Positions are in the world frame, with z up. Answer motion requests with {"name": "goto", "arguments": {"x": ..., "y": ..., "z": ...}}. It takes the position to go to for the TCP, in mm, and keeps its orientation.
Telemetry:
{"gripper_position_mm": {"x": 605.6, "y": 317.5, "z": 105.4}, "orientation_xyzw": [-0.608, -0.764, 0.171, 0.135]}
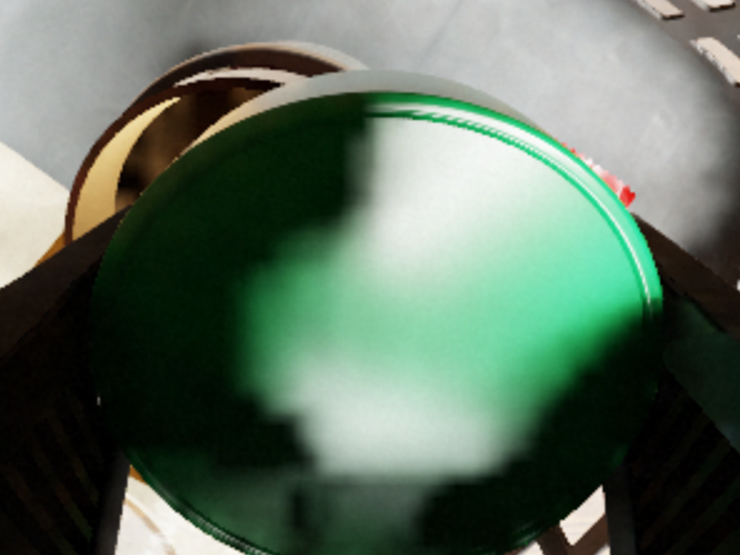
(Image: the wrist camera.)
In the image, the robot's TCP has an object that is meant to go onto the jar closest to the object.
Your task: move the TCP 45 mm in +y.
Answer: {"name": "goto", "arguments": {"x": 605.6, "y": 362.5, "z": 105.4}}
